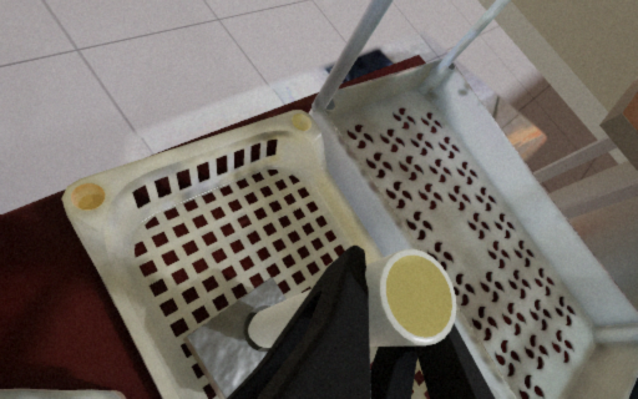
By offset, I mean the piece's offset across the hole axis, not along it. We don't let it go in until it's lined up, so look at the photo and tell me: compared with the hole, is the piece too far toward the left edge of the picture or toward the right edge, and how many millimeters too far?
Toward the left edge, 3.1 mm
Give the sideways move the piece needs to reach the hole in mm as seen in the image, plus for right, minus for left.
+3.1 mm
